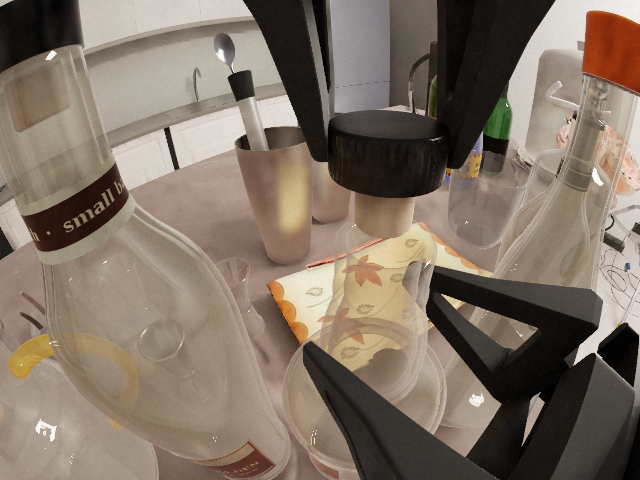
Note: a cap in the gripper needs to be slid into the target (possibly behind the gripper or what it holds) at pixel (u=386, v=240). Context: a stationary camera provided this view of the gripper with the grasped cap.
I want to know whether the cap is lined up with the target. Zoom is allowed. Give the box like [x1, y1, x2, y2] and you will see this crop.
[200, 80, 470, 350]
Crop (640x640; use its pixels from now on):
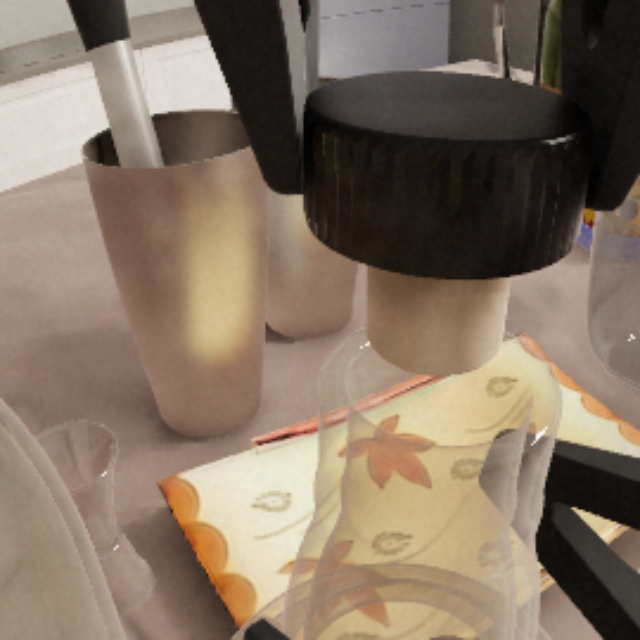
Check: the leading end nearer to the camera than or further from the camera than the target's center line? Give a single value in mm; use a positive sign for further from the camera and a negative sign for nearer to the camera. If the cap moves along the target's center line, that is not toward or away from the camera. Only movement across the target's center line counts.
-2
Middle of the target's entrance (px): [441, 379]
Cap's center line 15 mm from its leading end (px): [442, 216]
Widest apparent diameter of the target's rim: 189 px
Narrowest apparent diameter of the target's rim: 115 px
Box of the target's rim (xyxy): [346, 327, 535, 444]
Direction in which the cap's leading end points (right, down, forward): [0.05, 0.80, 0.60]
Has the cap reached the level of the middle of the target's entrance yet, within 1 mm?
No
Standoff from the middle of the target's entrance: 7 mm
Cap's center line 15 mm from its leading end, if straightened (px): [442, 217]
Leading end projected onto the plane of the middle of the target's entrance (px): [429, 388]
